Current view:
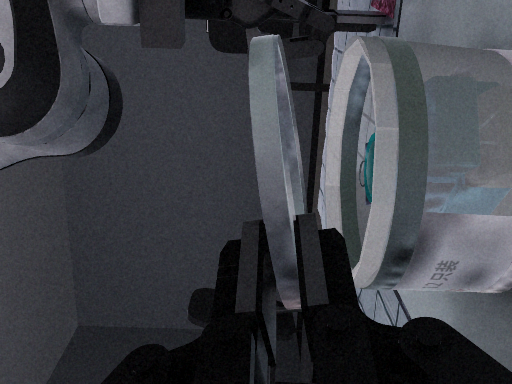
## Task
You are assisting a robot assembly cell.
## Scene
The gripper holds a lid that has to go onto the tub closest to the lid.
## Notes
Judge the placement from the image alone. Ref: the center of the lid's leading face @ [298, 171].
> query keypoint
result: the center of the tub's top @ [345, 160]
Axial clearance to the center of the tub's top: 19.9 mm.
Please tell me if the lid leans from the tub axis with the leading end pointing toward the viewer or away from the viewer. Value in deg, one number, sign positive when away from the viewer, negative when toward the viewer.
-9
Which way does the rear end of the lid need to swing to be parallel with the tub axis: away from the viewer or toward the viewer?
toward
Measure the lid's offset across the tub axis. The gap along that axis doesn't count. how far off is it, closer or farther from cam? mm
closer, 9.7 mm
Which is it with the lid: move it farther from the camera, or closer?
Move it farther from the camera, 9.7 mm.
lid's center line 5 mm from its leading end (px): [285, 173]
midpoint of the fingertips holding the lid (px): [284, 254]
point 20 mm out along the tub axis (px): [295, 159]
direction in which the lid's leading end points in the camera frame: [0.98, -0.12, -0.13]
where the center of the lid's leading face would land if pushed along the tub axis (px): [349, 173]
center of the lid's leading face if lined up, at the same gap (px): [296, 159]
